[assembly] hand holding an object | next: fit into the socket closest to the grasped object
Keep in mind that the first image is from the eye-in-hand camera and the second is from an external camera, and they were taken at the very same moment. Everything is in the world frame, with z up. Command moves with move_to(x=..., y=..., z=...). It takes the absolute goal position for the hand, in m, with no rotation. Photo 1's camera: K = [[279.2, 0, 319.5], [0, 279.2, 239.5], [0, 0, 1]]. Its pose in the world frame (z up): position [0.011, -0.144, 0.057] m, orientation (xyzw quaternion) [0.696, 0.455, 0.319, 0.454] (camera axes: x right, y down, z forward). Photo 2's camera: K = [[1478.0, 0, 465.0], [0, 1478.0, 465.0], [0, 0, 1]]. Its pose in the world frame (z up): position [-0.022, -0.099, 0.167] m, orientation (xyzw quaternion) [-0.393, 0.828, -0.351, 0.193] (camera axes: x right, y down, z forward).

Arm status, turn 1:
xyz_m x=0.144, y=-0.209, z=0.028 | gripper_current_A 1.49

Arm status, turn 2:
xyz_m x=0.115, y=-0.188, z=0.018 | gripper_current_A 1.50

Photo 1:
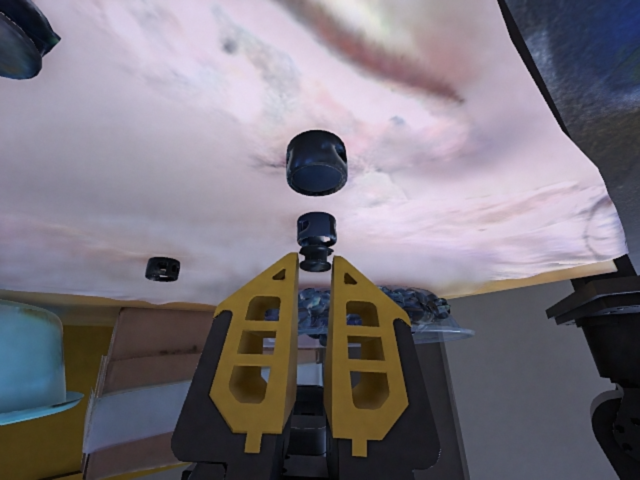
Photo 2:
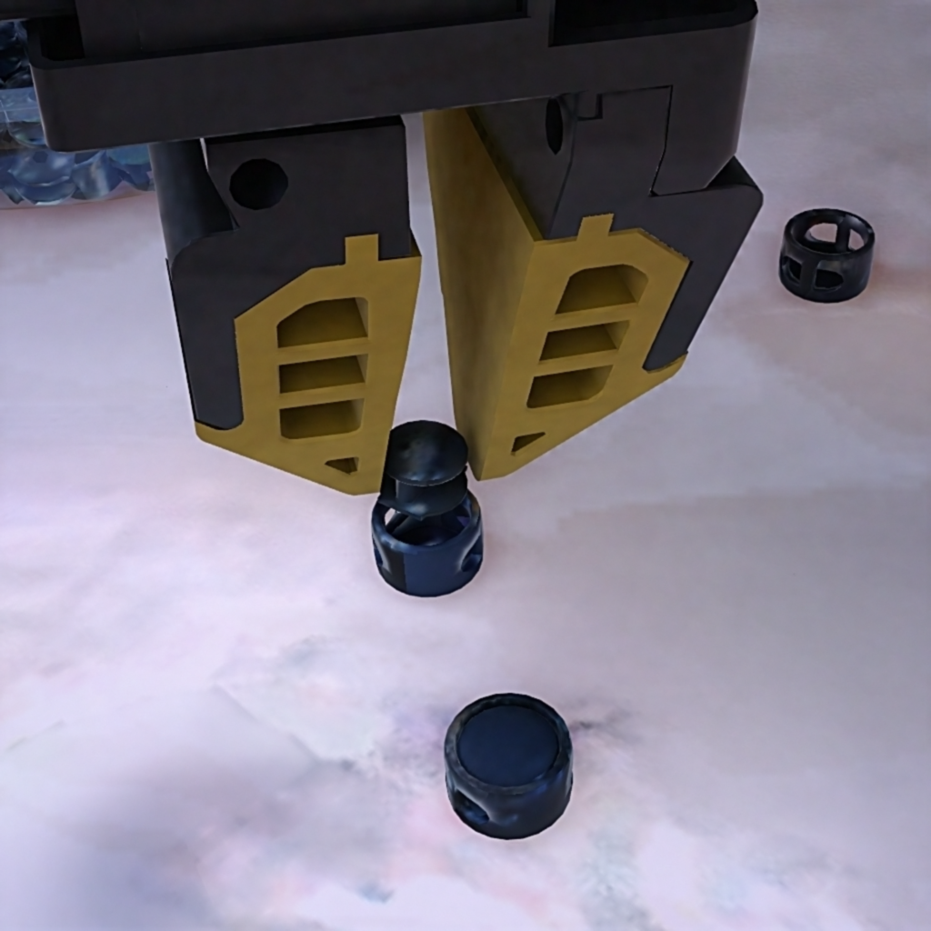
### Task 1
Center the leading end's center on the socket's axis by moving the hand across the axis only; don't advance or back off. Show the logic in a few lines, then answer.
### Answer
Now at x=0.115, y=-0.188, z=0.018
Move by x=-0.003, y=0.002, z=0.000
x: 0.115 - 0.003 = 0.112
y: -0.188 + 0.002 = -0.186
z: 0.018 + 0.000 = 0.018
Answer: move_to(x=0.112, y=-0.186, z=0.018)
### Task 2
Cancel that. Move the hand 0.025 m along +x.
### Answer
move_to(x=0.140, y=-0.188, z=0.018)
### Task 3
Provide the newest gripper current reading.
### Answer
1.50 A
